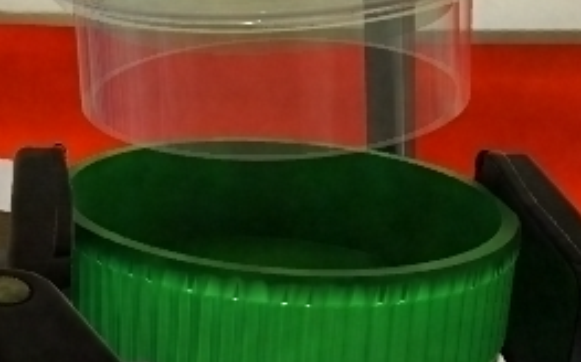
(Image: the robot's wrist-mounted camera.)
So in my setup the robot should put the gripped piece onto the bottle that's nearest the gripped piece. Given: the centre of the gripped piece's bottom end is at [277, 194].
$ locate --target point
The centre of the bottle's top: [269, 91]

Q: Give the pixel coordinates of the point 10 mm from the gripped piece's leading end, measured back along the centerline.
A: [273, 266]

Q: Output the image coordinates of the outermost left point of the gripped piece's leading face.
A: [52, 180]

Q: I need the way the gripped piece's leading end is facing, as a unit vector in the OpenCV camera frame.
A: [0.01, -0.98, -0.21]

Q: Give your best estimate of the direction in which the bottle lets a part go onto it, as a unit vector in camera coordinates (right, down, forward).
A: [-0.10, -0.95, -0.31]

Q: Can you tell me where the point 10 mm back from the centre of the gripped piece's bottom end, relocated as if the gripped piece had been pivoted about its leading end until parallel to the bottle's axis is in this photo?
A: [280, 263]

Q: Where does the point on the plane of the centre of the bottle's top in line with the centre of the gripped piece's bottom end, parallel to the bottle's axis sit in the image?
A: [273, 108]

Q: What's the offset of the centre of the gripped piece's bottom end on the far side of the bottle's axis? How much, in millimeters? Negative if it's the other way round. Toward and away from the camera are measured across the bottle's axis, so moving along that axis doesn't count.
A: -7

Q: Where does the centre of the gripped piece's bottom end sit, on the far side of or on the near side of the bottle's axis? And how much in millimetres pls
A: Near side, 7 mm

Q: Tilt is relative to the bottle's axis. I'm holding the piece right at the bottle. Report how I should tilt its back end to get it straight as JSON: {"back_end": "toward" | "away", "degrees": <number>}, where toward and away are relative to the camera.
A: {"back_end": "away", "degrees": 6.9}

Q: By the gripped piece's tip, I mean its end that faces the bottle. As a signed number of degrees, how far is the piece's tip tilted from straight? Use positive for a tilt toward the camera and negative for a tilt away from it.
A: -6.9°
